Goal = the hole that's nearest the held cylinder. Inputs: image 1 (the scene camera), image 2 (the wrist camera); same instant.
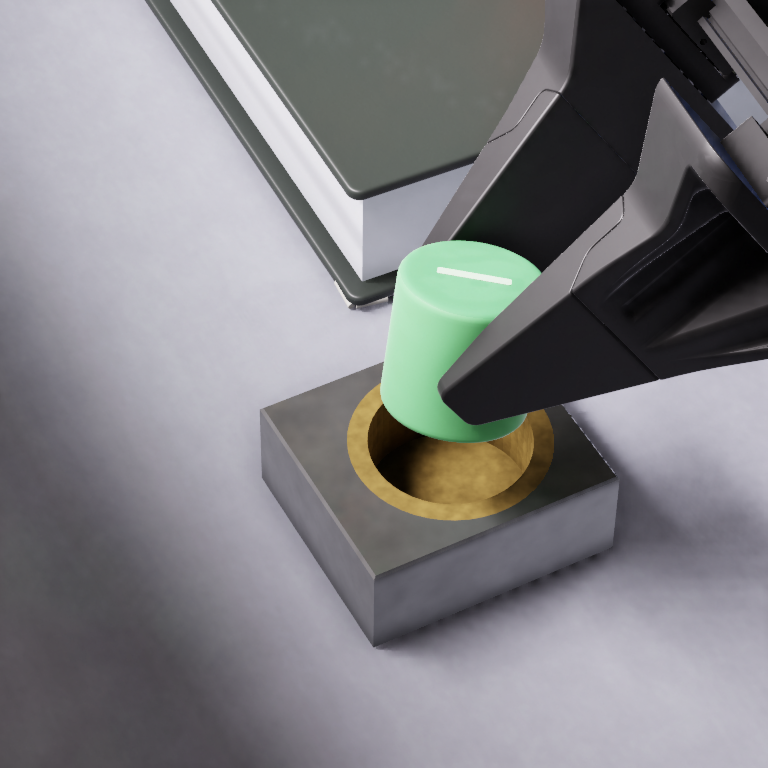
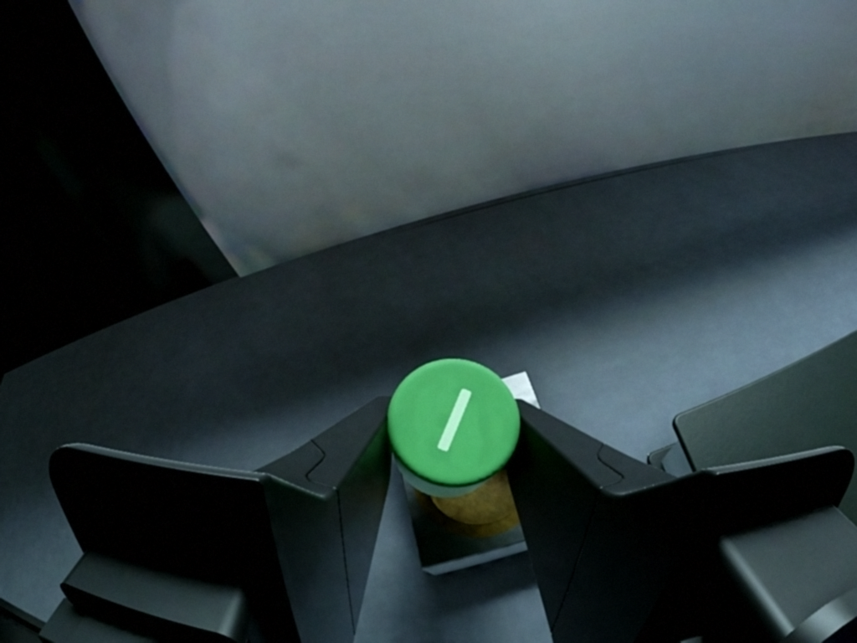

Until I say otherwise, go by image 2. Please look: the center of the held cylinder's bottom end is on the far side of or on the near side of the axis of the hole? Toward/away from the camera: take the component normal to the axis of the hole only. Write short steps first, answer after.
Image 2: lower end at (446, 445), hole at (478, 472)
Image 1: lower end at (453, 403), hole at (450, 440)
Let g be the gap along the axis, d the offset away from image 2's camera, and s the offset to the right in image 2
s ≈ -6.0 mm
In image 2 it looks 9.4 mm out along the axis: 0.32 g + 0.95 d + 0.06 s = 9.4
In image 1 it looks 6.9 mm out along the axis: 0.65 g - 0.44 d + 0.61 s = 6.9
Solving: g = 18.9 mm, d = 3.9 mm
So: far side

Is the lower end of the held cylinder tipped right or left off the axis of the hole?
left

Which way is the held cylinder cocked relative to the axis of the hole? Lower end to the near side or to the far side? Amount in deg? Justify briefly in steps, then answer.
Lower end at (446, 445)
20 mm back along its center line: (451, 428)
If it were straight, that would be at (432, 414)
The difference has a component of 18.6 px to the near side
At about 3.91 px/mm, that's 18.6 / 3.91 = 4.8 mm
Its top leans asin(4.8 / 20) = 14° that way, so its lower end points to the far side
So: far side, 14°
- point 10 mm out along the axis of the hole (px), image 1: (452, 406)
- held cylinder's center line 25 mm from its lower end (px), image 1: (471, 292)
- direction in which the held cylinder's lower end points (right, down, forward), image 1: [-0.12, 0.83, 0.54]
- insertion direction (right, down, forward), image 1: [-0.01, 0.67, 0.74]
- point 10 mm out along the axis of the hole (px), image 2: (475, 461)
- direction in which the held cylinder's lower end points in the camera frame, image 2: [-0.03, 0.46, 0.89]
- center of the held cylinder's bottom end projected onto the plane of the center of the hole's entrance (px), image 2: (456, 467)
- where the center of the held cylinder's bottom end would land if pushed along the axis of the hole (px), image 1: (450, 468)

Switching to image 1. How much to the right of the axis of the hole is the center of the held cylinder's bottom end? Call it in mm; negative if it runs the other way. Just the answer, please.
0.2
